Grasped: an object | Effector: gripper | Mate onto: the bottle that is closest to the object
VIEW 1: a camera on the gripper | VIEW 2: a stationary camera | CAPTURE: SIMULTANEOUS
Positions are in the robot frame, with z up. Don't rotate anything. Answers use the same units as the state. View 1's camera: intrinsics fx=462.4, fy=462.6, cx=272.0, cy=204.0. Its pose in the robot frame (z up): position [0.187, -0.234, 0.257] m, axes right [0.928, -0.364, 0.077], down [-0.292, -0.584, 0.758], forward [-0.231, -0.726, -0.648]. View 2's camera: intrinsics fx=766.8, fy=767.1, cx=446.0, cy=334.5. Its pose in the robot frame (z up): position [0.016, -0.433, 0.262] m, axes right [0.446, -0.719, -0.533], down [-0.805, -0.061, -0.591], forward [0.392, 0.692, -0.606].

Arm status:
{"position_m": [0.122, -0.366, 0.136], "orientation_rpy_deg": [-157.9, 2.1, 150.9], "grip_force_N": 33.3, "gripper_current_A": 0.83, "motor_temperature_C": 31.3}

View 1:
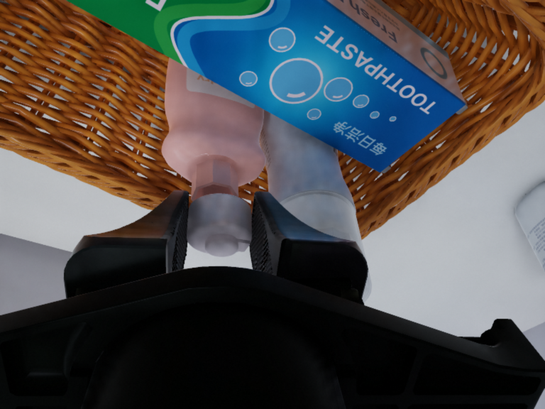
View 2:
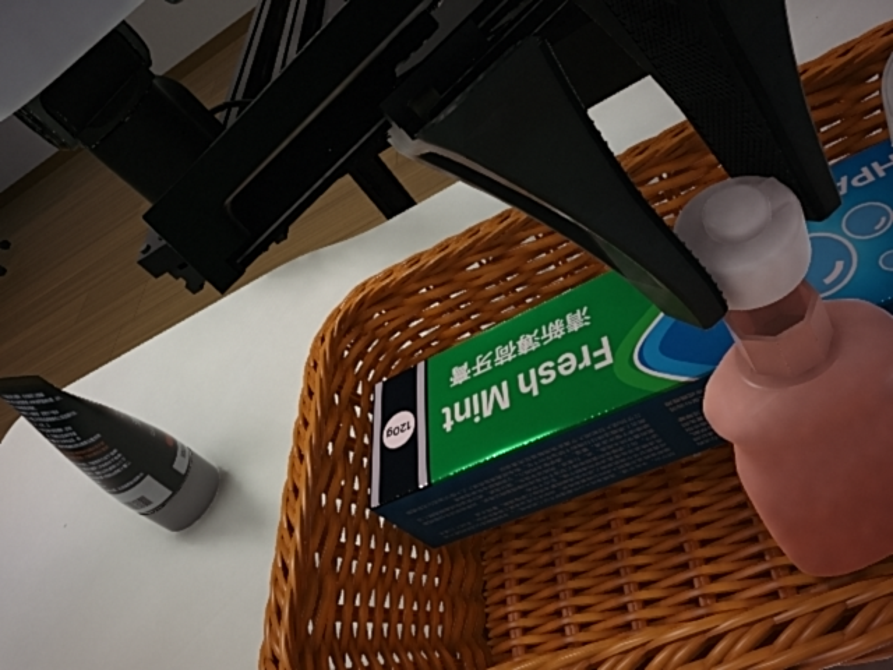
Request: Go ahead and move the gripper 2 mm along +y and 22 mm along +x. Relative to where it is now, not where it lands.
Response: [0.022, 0.002, 0.000]
